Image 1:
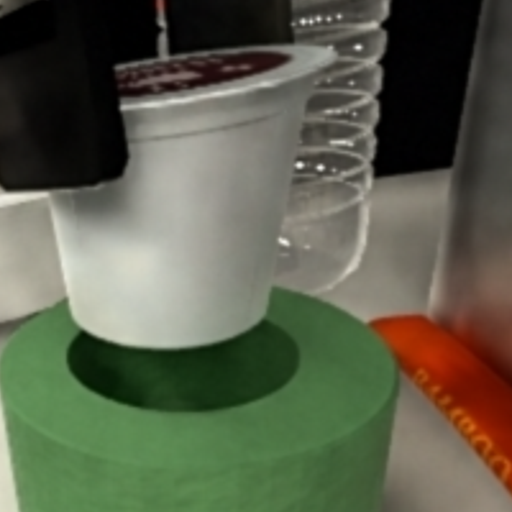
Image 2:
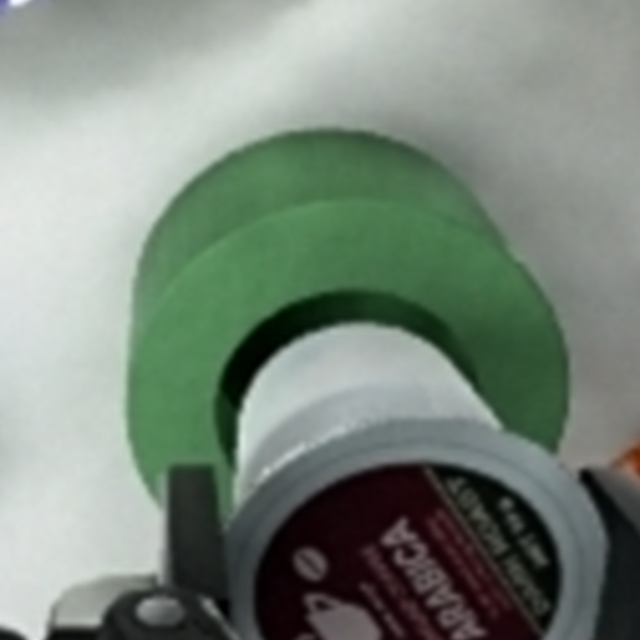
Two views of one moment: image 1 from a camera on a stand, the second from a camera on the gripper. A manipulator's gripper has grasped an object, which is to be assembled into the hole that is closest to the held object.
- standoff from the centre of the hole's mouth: 9.1 mm
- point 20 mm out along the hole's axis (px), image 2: (363, 472)
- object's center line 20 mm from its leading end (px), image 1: (162, 212)
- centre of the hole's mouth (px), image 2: (346, 410)
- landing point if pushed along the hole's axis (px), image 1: (165, 348)
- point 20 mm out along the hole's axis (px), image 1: (174, 259)
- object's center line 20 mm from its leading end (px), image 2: (374, 491)
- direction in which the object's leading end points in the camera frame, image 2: [0.00, -0.39, 0.92]
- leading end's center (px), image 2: (353, 424)
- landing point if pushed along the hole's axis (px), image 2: (346, 398)
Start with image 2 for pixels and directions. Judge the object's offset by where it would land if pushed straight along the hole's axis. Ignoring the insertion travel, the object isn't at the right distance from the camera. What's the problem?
It's too close to the camera.
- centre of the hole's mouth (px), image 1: (175, 350)
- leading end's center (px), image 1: (164, 308)
